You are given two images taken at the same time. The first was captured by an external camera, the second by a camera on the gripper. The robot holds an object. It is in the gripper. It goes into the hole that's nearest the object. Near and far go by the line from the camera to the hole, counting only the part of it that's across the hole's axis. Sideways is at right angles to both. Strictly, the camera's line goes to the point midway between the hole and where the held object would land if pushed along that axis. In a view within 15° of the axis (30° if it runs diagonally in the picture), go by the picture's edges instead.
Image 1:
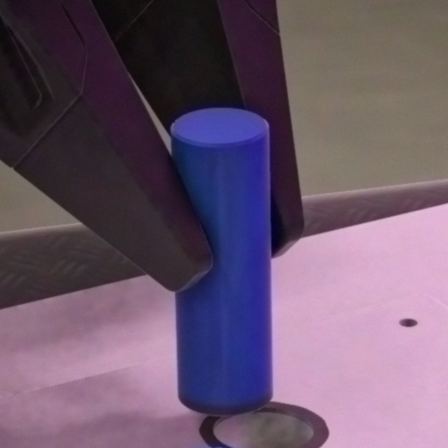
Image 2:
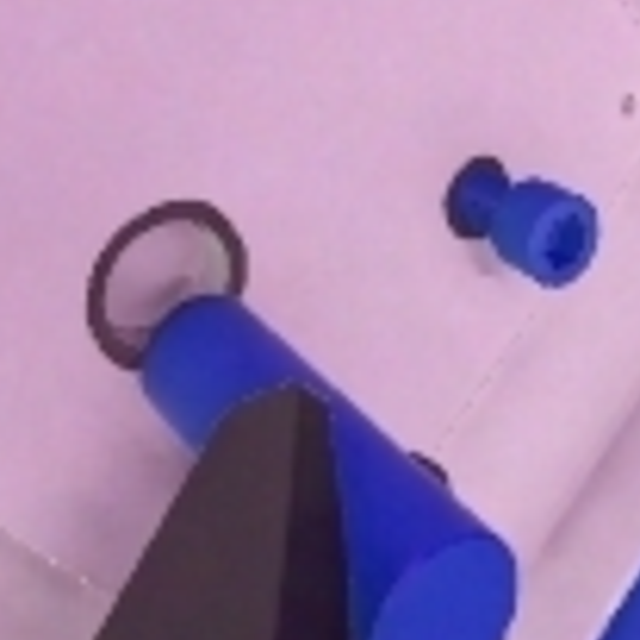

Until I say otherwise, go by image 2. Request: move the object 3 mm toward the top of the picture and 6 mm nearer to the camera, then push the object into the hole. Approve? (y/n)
Yes. It's already straight, so go ahead.
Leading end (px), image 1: (225, 396)
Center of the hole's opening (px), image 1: (263, 430)
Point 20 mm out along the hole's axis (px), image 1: (265, 323)
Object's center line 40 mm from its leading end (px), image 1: (221, 179)
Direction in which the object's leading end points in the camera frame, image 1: [-0.01, 0.89, 0.45]
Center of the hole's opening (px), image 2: (169, 287)
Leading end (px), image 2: (199, 354)
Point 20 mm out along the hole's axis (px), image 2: (241, 357)
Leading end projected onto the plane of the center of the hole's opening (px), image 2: (178, 333)
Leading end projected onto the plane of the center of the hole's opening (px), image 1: (225, 429)
